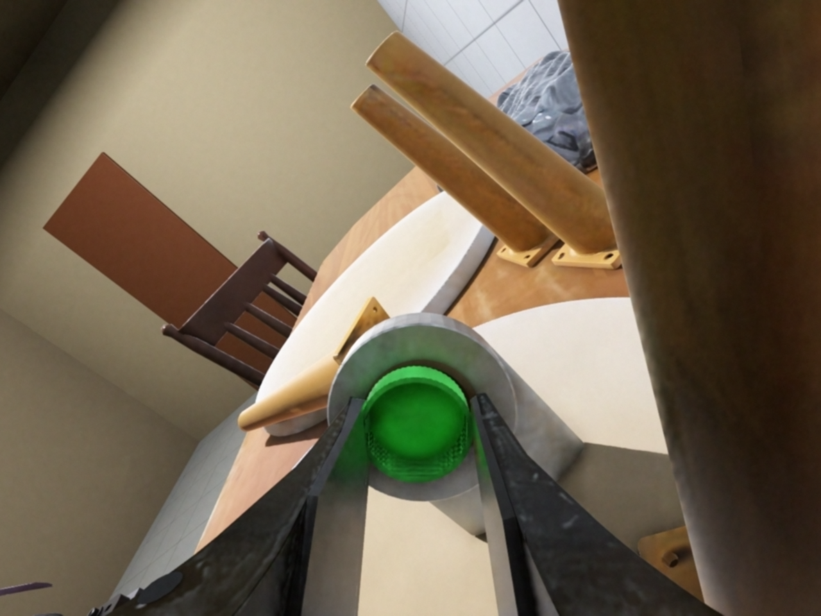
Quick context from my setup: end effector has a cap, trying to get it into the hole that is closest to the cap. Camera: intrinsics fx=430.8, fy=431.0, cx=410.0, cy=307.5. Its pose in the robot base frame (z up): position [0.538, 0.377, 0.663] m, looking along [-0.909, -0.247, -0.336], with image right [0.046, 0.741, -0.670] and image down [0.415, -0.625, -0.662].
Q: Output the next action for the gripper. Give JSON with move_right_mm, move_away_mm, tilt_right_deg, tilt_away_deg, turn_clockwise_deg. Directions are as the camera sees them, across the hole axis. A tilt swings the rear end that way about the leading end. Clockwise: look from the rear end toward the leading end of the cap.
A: {"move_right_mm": 1.6, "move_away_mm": 2.5, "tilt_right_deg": 0, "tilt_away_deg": -1, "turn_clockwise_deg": 0}
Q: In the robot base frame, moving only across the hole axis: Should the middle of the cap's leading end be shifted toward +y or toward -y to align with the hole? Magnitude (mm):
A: 0.4 mm -y
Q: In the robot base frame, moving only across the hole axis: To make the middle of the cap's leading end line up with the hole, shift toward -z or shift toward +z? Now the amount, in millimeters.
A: 2.9 mm -z
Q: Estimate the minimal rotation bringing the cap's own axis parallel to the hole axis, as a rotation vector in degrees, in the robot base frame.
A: [0, -1, 1]
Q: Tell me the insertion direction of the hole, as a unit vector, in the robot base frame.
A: [-0.97, -0.12, -0.23]
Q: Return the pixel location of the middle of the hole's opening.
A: (421, 416)
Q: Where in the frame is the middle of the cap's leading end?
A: (416, 413)
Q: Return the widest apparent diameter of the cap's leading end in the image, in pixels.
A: 103
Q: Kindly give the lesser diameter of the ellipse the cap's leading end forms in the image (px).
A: 95
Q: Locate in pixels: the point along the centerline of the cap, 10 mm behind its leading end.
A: (416, 428)
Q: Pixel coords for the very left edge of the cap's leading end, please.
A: (365, 412)
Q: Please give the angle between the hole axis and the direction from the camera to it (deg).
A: 24.3
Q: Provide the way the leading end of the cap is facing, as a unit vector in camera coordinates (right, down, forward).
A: [0.02, -0.20, 0.98]
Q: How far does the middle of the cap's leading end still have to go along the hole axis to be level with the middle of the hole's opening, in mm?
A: 3.3 mm
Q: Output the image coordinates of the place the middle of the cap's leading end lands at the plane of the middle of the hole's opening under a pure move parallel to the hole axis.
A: (416, 409)
